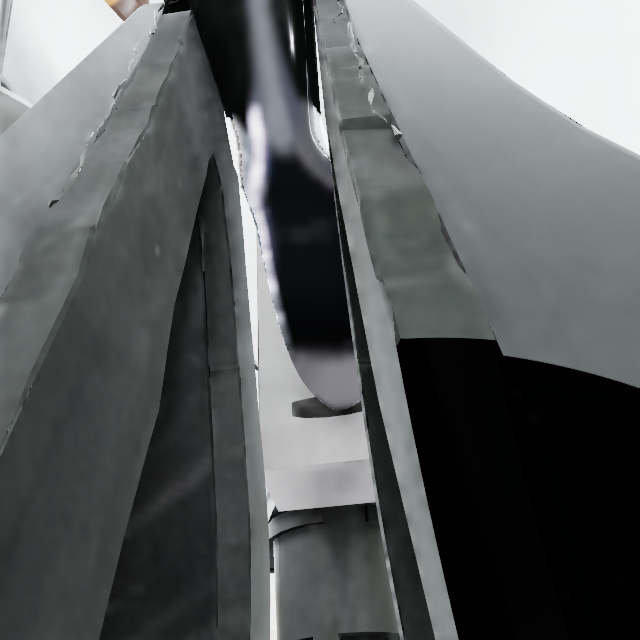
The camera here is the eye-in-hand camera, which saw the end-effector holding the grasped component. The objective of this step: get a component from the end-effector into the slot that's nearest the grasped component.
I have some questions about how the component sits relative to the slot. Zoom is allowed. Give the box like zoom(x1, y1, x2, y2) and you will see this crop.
zoom(210, 260, 440, 490)
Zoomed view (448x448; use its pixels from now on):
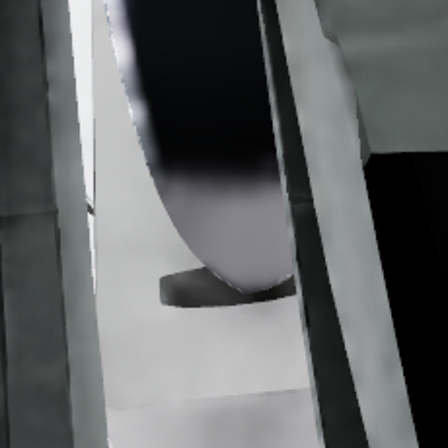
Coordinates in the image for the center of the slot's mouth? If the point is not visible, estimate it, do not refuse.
[237, 283]
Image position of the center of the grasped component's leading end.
[255, 290]
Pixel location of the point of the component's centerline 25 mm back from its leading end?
[247, 233]
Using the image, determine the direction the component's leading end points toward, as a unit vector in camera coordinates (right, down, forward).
[0.07, 0.39, 0.92]
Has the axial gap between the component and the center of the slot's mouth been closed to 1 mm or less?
yes
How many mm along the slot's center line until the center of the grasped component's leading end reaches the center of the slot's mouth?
0.2 mm
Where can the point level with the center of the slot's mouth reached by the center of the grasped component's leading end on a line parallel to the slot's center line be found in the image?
[255, 290]
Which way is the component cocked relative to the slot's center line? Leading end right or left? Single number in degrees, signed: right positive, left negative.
0
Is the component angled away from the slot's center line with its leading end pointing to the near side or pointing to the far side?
far side
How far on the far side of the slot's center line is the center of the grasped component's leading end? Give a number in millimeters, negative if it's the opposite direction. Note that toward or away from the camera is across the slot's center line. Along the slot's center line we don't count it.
-1.6
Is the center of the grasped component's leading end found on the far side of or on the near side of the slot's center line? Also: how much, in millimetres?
1.6 mm to the near side
